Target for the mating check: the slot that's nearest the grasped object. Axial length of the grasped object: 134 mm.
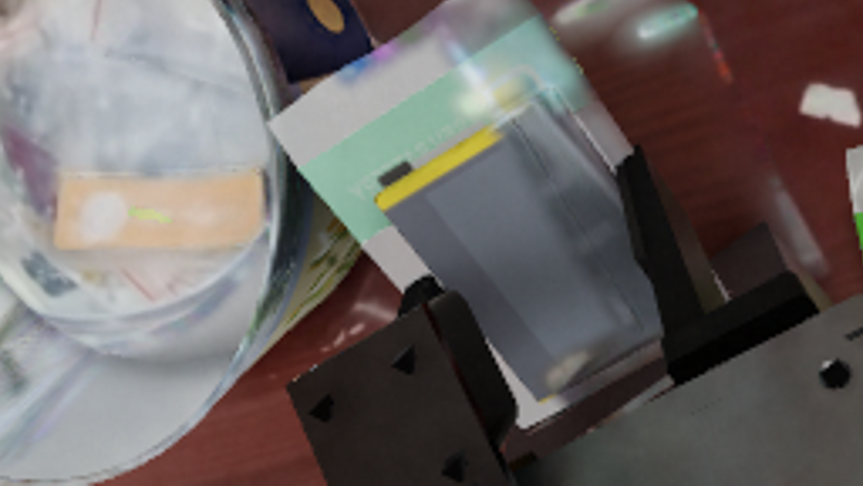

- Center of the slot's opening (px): x=623, y=411
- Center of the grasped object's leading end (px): x=631, y=374
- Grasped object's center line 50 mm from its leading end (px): x=542, y=261
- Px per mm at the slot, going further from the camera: 1.5
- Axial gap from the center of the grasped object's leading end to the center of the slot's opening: 6.3 mm
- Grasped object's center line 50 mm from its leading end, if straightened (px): x=532, y=248
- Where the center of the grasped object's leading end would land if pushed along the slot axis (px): x=643, y=391

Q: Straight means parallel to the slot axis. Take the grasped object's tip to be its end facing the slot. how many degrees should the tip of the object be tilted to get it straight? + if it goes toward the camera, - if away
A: +17°

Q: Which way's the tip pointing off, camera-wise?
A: Away from the camera.

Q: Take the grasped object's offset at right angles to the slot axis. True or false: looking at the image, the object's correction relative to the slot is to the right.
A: False

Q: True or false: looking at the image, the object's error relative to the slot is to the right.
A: True
